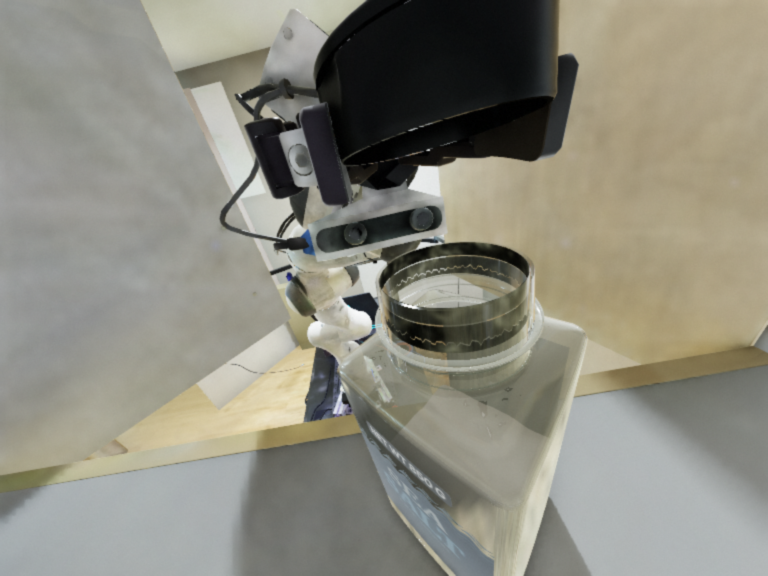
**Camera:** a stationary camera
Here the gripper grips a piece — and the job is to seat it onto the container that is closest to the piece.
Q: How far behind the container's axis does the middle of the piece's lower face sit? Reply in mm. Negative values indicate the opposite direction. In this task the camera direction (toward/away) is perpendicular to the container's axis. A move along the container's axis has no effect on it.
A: 5.0

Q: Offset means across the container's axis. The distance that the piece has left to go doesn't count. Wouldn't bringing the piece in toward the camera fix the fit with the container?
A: Yes

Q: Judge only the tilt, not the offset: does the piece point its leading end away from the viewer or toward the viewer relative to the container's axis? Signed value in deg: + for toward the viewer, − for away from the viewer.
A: 5

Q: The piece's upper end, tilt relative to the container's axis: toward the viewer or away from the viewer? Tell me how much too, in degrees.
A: away, 5°

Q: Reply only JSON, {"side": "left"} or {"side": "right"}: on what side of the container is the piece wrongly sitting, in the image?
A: {"side": "left"}

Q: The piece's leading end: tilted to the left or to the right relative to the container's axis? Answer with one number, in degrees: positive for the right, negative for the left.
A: 3

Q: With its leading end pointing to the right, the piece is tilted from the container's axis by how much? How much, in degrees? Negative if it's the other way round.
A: 3

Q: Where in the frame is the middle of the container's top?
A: (447,267)

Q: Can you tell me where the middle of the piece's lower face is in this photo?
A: (434,139)

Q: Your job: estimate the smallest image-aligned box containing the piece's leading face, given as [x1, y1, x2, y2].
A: [337, 94, 556, 166]

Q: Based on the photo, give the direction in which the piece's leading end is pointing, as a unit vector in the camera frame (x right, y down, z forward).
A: [0.24, 0.89, 0.38]

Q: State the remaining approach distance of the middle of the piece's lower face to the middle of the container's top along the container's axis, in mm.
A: 36.7 mm

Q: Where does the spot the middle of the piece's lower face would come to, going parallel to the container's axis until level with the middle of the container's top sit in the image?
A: (445,261)

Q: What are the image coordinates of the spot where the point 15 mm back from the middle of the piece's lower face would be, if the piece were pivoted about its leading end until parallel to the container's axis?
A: (427,69)

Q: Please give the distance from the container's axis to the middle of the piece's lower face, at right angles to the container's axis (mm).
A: 5.0 mm
